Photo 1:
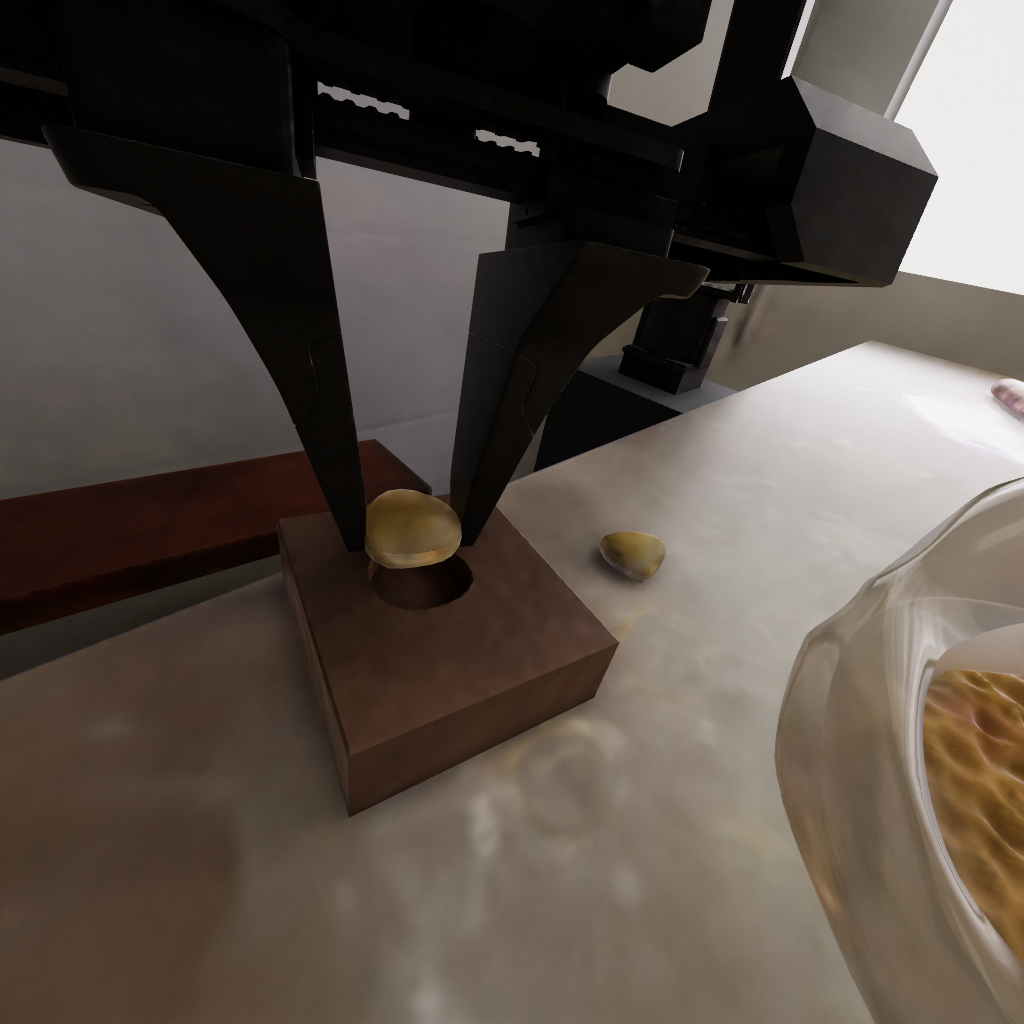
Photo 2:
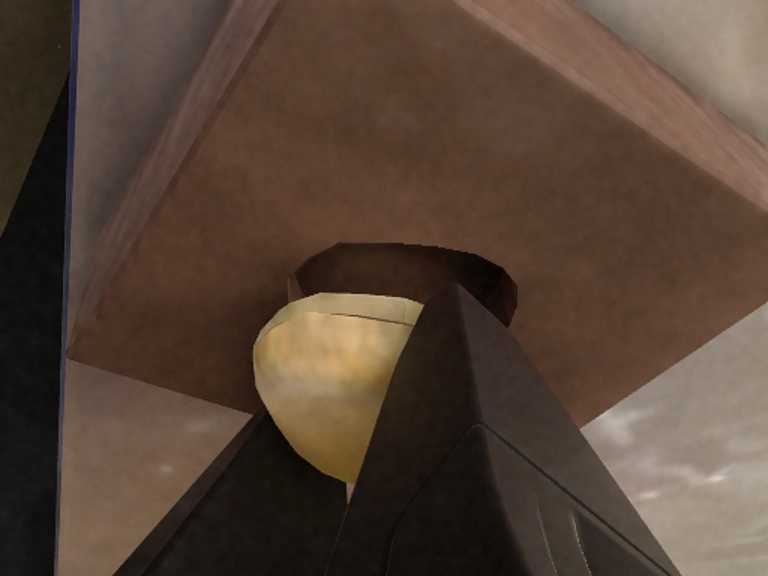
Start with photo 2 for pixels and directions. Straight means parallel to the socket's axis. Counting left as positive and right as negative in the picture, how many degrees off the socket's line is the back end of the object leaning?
5.7°

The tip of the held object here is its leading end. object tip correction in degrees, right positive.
-5.7

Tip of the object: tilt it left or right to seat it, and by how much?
Left by 5.7°

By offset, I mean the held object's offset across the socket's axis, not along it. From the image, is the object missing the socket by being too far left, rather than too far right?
Yes

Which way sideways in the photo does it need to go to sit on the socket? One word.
right

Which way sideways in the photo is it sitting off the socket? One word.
left

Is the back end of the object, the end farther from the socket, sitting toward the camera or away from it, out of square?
Toward the camera

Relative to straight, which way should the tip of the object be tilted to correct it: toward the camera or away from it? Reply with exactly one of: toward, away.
toward

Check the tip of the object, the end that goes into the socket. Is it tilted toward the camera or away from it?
Away from it
